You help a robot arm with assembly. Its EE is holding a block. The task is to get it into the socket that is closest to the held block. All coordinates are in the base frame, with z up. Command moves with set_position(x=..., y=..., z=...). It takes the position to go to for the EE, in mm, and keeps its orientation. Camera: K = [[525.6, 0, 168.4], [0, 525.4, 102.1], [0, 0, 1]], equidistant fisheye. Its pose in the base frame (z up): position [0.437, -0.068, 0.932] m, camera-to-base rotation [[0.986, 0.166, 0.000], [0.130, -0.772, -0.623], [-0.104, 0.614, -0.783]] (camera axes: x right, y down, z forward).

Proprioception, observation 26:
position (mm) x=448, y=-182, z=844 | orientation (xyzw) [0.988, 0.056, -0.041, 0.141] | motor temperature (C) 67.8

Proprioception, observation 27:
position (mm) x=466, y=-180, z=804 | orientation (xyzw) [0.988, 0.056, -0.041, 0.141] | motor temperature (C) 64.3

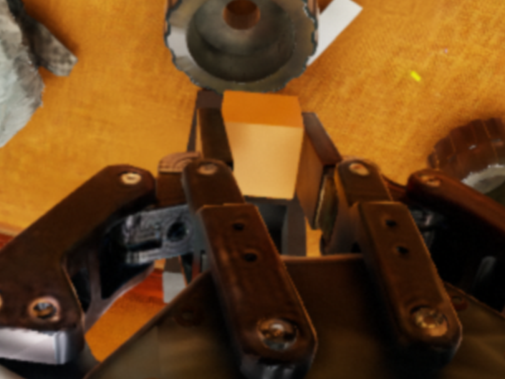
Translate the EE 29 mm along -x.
set_position(x=437, y=-180, z=804)
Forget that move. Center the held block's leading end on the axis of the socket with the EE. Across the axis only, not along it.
set_position(x=466, y=-180, z=810)
